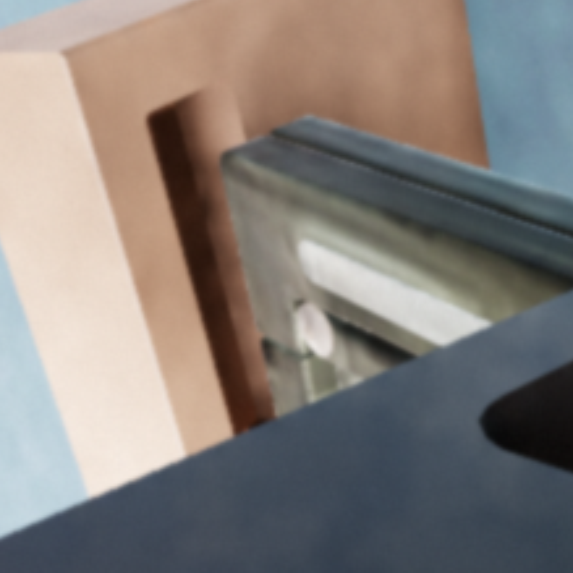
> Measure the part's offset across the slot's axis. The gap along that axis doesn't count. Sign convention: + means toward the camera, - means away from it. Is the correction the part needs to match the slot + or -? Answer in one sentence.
The correction is +.

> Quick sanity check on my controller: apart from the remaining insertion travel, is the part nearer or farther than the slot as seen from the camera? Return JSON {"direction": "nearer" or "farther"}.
{"direction": "farther"}

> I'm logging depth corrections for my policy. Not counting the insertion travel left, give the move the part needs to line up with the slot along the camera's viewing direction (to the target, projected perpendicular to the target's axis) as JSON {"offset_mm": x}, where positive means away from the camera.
{"offset_mm": -7.7}

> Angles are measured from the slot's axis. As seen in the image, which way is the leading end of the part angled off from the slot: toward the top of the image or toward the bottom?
top

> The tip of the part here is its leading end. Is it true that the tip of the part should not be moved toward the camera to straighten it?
No

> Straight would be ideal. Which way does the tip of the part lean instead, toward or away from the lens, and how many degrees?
Away from the lens, 13.1°

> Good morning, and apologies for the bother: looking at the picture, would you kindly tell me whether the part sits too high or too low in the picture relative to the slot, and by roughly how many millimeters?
Too low, by 2.2 mm

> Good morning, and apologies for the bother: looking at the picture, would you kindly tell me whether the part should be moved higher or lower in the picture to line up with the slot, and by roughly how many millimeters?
Higher, by 2.2 mm
